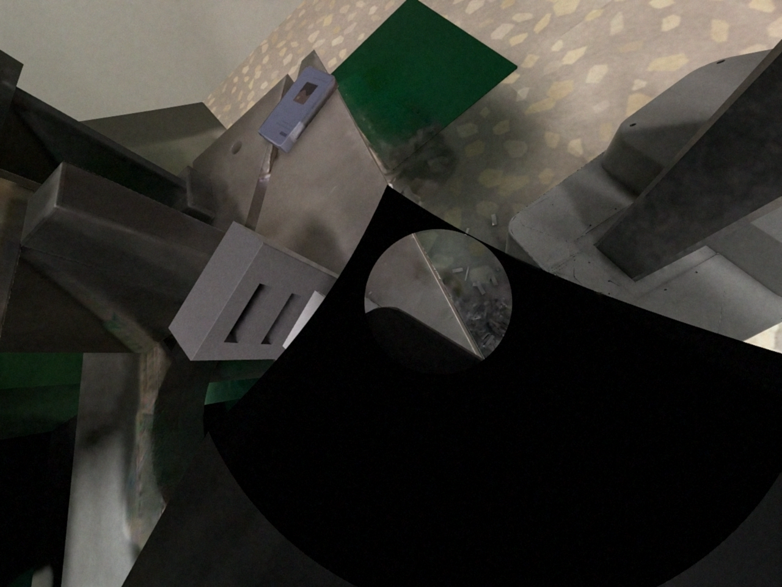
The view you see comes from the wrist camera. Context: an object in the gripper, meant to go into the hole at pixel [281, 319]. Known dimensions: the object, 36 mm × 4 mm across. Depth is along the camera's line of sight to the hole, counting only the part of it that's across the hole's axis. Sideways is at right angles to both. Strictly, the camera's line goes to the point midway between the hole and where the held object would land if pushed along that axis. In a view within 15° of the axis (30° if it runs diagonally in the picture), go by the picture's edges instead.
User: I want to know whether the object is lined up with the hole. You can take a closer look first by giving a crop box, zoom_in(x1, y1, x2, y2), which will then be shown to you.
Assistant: zoom_in(170, 200, 390, 420)
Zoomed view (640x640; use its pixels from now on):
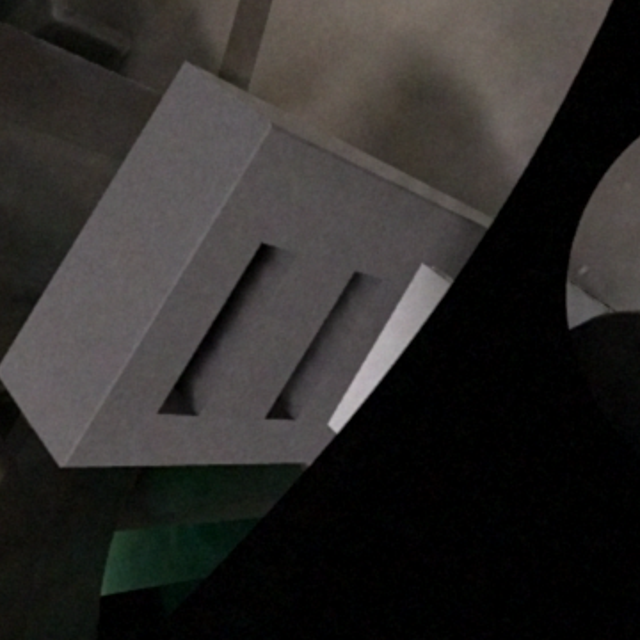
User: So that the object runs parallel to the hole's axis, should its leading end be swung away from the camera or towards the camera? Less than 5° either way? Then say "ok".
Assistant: ok
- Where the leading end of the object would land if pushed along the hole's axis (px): [286, 261]
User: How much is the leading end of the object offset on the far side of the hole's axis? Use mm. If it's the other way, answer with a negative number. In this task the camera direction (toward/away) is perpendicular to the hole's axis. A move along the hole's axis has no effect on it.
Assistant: -27.8
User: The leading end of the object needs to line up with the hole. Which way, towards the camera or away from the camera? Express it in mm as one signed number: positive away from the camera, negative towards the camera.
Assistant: +27.8
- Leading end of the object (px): [382, 345]
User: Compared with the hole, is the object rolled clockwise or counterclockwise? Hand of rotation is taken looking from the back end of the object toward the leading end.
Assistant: Counterclockwise
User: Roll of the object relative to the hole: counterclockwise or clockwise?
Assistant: Counterclockwise
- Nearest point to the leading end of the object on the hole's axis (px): [411, 428]
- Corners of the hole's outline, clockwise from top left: [355, 270], [382, 279], [295, 420], [263, 419]
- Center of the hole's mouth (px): [324, 347]
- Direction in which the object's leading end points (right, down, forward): [-0.77, -0.49, 0.42]
